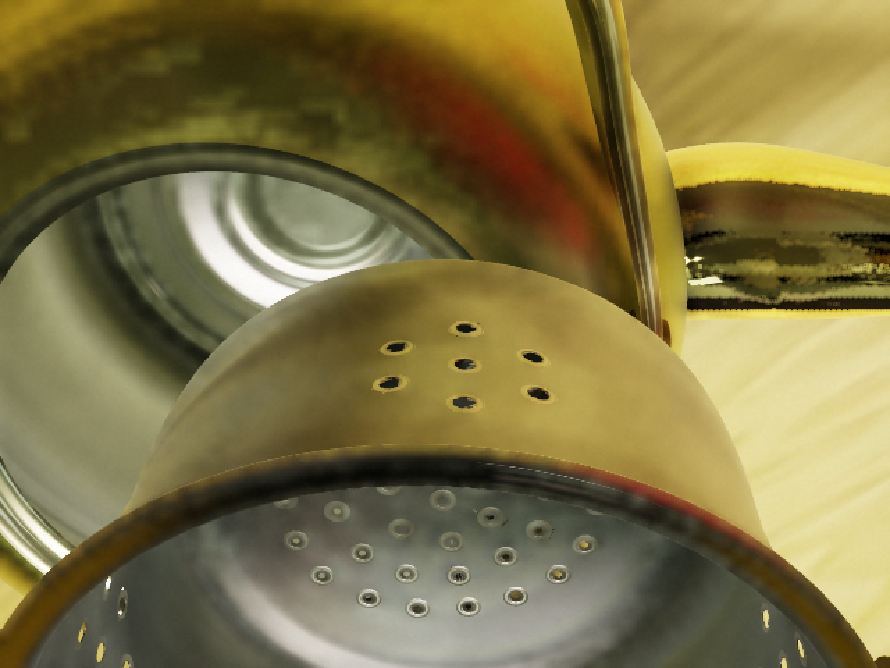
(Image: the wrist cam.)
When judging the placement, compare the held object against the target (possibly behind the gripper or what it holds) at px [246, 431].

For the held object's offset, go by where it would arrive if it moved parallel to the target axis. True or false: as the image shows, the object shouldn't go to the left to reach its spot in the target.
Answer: False
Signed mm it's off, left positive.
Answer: -25.9 mm
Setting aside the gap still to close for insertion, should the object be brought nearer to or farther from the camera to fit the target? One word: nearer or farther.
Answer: farther
